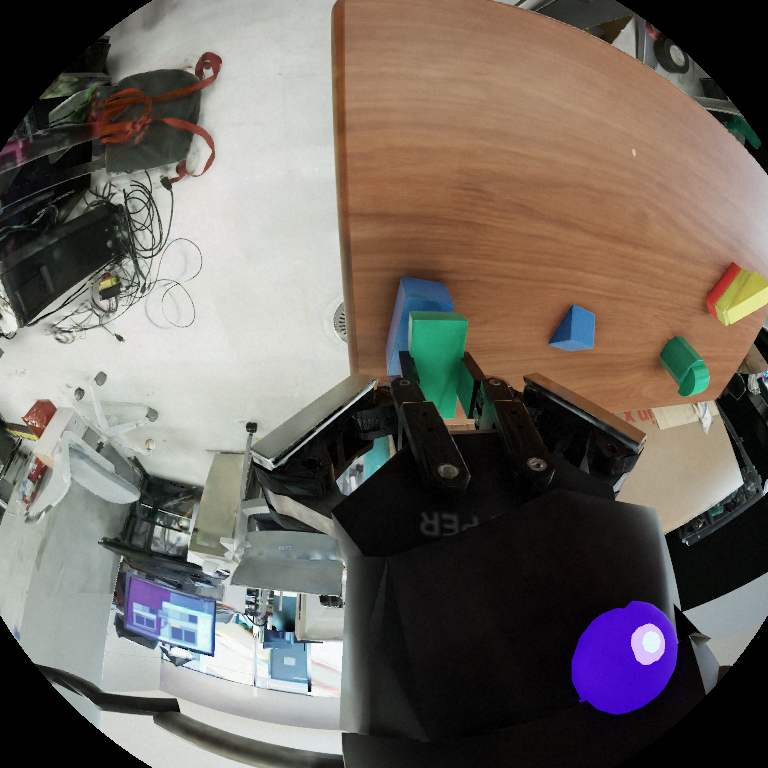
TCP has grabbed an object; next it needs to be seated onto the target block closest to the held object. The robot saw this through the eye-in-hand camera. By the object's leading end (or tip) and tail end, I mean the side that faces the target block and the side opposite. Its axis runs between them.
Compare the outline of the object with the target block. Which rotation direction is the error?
Counterclockwise
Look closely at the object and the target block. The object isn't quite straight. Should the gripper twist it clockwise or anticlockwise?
clockwise
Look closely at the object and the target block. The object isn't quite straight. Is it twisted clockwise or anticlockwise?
anticlockwise
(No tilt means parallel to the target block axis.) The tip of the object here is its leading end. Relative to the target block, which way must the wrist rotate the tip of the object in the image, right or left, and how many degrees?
Right, 3 degrees
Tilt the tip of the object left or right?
Right
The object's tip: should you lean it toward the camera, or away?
toward
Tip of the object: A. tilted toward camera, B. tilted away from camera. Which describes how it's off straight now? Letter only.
B
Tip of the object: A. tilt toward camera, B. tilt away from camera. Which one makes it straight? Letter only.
A
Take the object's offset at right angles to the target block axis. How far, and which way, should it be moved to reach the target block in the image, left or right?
4.8 mm left
